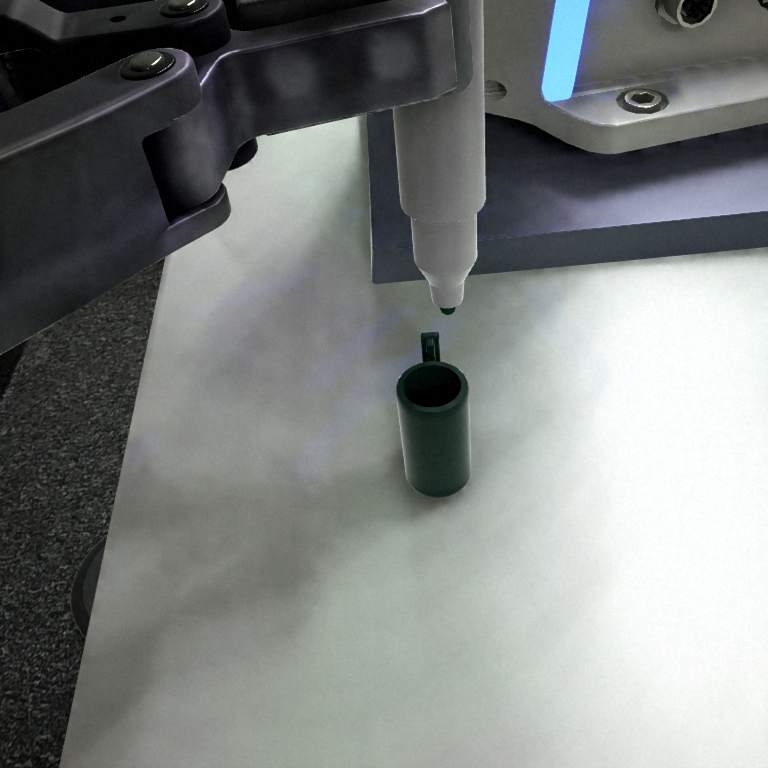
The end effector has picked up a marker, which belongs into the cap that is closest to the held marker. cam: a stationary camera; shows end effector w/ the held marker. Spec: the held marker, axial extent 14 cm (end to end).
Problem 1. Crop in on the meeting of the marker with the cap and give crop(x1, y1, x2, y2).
crop(300, 140, 620, 460)
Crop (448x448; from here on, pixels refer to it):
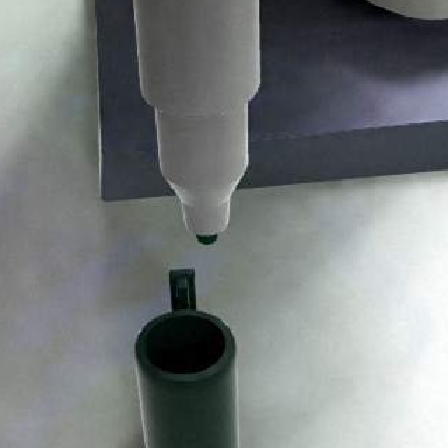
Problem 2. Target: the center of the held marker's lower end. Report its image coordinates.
[207, 241]
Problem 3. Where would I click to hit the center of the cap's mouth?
[184, 344]
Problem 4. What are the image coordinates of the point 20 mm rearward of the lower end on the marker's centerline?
[202, 140]
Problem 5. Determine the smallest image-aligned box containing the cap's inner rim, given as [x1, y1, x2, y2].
[143, 316, 225, 374]
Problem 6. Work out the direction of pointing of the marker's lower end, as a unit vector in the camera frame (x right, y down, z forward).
[0.09, 0.71, 0.69]
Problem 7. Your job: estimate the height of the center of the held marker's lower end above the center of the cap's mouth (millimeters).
16.5
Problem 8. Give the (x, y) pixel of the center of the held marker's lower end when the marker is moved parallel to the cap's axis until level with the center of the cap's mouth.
[211, 314]
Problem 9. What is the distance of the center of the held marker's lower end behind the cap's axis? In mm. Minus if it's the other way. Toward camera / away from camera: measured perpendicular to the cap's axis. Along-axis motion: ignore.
7.1
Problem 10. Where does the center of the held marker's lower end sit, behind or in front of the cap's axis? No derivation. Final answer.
Behind
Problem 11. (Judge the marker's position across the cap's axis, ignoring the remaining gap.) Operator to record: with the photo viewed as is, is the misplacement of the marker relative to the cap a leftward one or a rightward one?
Rightward
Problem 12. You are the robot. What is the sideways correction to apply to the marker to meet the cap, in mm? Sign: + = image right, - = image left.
-4.8 mm
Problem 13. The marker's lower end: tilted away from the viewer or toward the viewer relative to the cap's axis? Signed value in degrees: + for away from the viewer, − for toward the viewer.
-1
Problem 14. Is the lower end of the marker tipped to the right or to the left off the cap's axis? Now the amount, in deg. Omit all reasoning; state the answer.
0°
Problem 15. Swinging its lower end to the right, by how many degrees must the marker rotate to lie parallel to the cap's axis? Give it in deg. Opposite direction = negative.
0
